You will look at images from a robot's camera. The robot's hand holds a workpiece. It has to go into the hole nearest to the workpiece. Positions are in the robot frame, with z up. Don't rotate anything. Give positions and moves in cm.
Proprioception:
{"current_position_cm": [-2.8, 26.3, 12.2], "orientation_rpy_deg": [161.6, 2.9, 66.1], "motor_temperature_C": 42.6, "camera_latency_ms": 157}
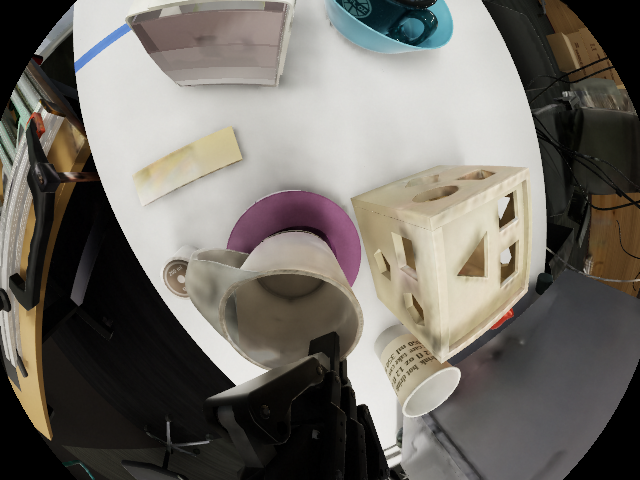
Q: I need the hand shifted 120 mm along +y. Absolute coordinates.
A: [-2.8, 38.3, 12.2]
